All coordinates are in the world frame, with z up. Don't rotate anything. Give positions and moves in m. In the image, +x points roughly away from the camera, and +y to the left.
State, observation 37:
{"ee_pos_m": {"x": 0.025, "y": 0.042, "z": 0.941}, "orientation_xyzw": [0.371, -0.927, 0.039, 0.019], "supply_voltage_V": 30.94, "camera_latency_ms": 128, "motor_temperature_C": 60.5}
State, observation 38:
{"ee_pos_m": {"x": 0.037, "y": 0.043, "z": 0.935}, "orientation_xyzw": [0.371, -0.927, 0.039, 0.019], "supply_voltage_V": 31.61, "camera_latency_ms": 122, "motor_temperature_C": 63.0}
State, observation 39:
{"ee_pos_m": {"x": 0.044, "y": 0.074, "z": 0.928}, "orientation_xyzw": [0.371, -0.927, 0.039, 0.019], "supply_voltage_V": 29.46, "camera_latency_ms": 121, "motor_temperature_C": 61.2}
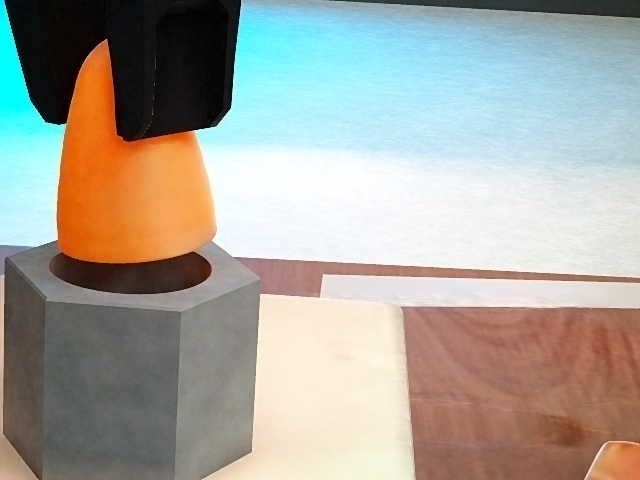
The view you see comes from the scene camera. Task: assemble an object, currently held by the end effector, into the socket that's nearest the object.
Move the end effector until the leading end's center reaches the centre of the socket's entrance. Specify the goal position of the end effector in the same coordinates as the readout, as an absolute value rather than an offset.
{"x": 0.044, "y": 0.075, "z": 0.921}
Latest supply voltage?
29.46 V
